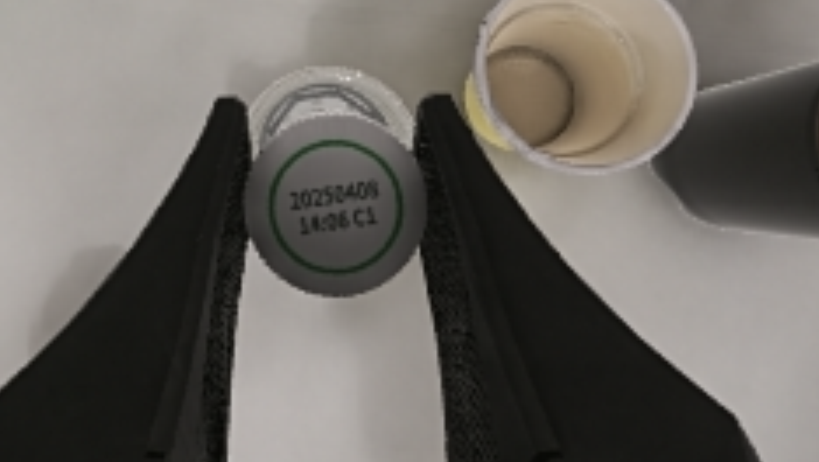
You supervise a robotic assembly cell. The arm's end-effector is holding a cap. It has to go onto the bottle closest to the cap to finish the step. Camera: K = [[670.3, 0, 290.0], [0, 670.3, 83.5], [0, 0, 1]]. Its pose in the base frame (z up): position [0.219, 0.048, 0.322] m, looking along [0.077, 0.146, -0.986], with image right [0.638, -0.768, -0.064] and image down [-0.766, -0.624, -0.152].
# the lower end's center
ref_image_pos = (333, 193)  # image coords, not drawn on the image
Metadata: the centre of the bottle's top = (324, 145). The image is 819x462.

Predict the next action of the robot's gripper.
Swing the cap's back end 9° up in the image, pivoting on its lower end. Shift the cap 1.9 mm left and 10.0 mm up in the image. Then slide it straight on.

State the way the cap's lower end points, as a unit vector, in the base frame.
[0.10, 0.12, -0.99]

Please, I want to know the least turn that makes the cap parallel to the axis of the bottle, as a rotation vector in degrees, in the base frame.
[-7, 6, 0]

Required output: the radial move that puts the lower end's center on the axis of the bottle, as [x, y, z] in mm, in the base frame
[6.5, 7.8, 0.0]

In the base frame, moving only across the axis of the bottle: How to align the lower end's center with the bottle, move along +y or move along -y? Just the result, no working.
+y
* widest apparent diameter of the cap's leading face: 169 px
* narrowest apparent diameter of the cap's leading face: 166 px
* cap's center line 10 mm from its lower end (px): (334, 202)
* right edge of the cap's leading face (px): (417, 192)
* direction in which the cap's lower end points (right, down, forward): [0.03, 0.00, 1.00]

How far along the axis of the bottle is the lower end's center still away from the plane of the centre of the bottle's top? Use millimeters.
Can't tell exactly from nearly end-on: probably 7 to 23 mm. A look from the side would settle it.
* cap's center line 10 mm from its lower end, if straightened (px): (333, 193)
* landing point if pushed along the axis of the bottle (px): (333, 192)
